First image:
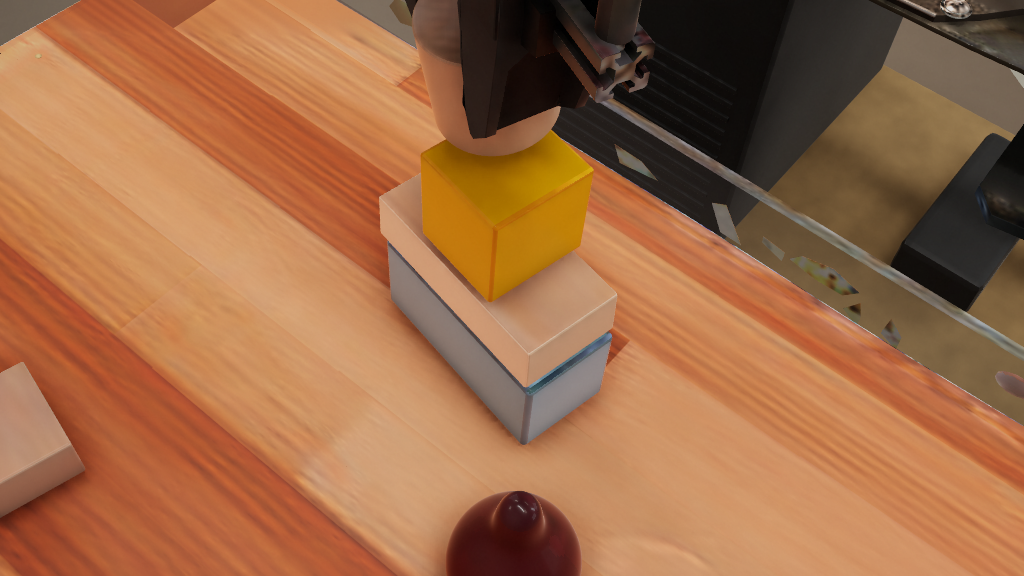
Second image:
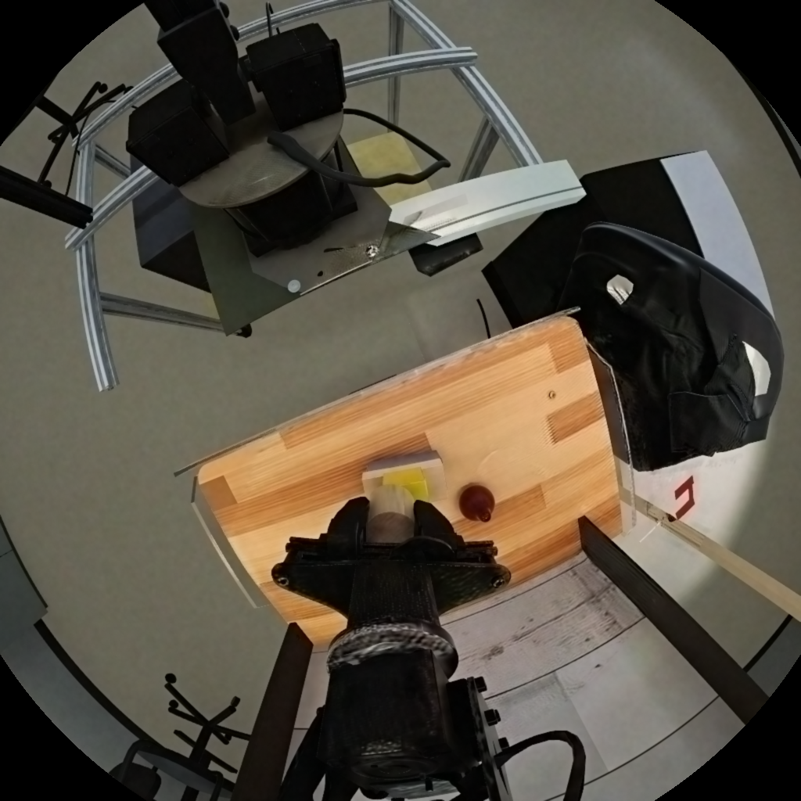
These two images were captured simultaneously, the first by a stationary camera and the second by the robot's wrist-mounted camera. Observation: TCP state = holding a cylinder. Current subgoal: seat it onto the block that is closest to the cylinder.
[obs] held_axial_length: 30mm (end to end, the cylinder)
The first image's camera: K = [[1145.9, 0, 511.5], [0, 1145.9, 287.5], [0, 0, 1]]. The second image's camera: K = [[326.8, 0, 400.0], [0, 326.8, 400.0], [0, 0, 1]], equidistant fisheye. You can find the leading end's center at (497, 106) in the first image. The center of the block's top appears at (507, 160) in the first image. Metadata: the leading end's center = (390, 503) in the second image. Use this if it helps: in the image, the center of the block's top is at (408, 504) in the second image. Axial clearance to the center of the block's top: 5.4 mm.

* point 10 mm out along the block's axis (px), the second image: (409, 511)
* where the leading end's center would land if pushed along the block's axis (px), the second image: (390, 500)

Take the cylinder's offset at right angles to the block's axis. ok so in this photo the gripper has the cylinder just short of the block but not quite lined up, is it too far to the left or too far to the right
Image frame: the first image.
too far to the left

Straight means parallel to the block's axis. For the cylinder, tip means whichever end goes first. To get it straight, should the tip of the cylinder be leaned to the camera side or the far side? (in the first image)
Lean it 4.5° to the camera side.
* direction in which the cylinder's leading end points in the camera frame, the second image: [-0.03, -0.27, 0.96]
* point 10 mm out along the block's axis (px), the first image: (509, 130)

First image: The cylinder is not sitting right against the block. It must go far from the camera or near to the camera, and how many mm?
Near to the camera, by 11.3 mm.

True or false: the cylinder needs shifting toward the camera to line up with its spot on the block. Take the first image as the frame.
True

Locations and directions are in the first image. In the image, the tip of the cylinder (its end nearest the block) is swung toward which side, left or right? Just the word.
right

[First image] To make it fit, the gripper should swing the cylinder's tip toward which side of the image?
Left
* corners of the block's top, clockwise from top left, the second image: (382, 487), (426, 479), (433, 519), (391, 527)
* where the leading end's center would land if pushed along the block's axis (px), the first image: (496, 123)

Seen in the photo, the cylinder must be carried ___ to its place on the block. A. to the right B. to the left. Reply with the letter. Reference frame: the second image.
A

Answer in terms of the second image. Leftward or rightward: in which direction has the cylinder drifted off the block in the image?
Leftward
